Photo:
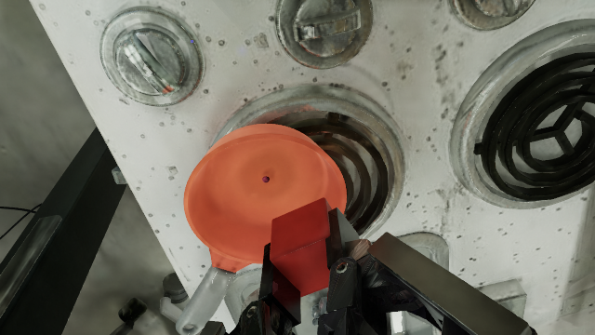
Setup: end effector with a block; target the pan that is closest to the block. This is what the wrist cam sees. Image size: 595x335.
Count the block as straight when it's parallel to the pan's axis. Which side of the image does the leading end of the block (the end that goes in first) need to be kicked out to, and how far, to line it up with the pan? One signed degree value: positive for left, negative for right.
5°
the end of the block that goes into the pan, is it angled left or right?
right
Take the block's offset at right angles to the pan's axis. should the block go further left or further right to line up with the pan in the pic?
further left
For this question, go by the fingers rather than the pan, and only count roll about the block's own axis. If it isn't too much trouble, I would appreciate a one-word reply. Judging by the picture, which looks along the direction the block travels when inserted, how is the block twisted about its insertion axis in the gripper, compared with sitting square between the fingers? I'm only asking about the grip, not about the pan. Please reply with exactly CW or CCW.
CW
